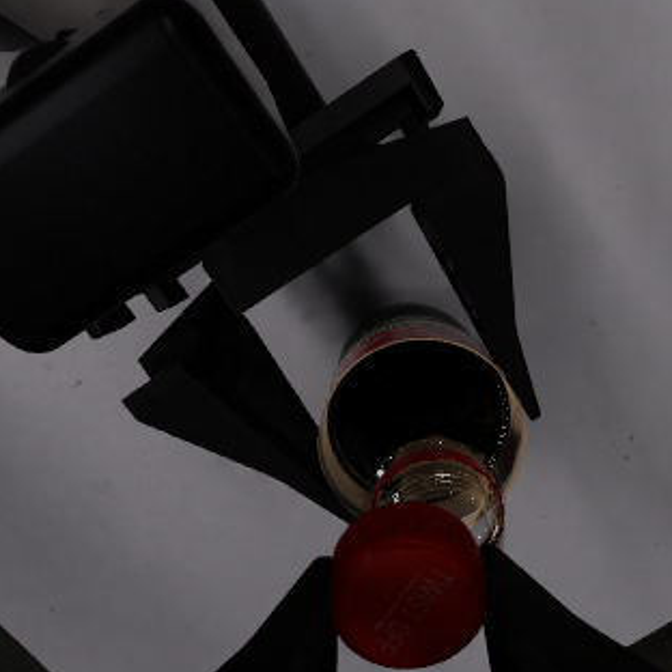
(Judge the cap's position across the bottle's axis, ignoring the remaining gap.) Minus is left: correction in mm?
7.6 mm

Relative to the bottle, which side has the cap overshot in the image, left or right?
Left

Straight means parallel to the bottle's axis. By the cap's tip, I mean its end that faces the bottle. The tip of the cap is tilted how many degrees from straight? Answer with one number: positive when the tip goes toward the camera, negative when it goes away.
+2°

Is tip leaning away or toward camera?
toward

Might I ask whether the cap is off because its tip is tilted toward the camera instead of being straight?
Yes

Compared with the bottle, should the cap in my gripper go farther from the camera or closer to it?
It should go closer to the camera.
